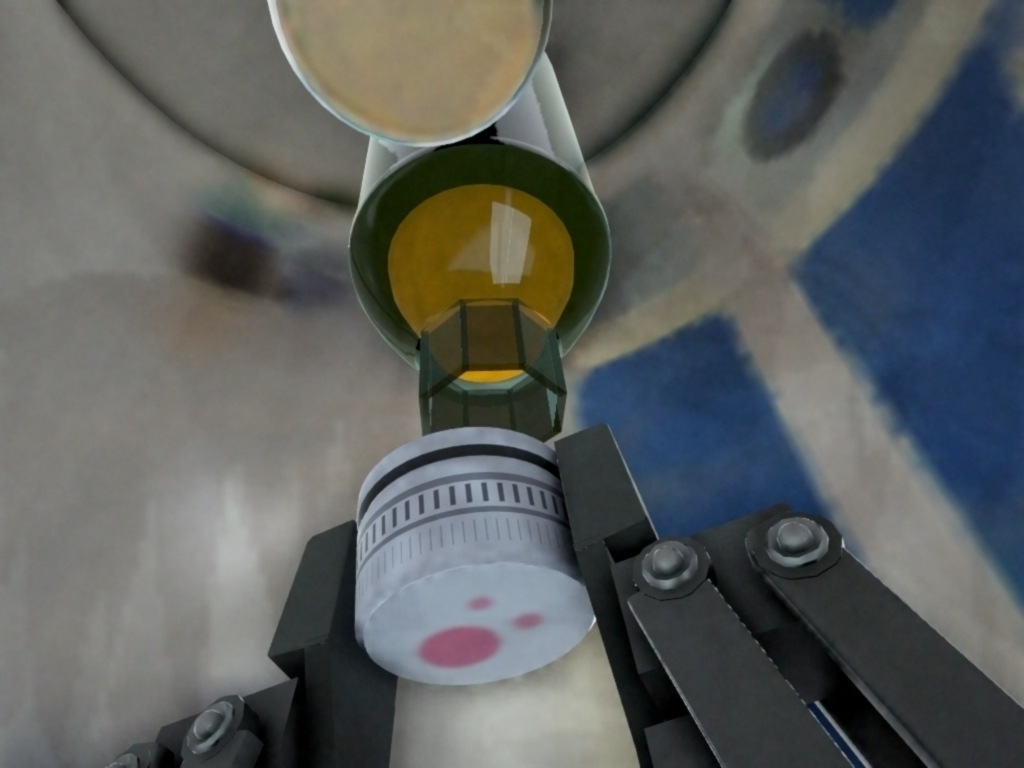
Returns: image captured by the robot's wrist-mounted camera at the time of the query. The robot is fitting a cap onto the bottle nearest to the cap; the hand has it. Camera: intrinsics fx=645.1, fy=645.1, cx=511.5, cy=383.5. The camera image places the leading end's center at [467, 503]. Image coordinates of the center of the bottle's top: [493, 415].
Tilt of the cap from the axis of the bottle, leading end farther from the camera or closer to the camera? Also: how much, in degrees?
farther, 5°

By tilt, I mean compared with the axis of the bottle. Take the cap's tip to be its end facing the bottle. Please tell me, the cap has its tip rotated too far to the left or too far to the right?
Too far to the left.

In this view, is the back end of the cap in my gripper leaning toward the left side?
No

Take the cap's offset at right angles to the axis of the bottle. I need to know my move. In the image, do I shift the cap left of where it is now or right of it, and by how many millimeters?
Right of it, 4.3 mm

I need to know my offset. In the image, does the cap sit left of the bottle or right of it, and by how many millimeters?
Left of it, 4.3 mm
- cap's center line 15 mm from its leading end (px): [478, 603]
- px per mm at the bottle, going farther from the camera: 4.3
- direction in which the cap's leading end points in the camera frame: [-0.14, -0.65, 0.75]
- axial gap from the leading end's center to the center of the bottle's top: 15.7 mm
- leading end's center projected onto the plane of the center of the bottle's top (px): [465, 416]
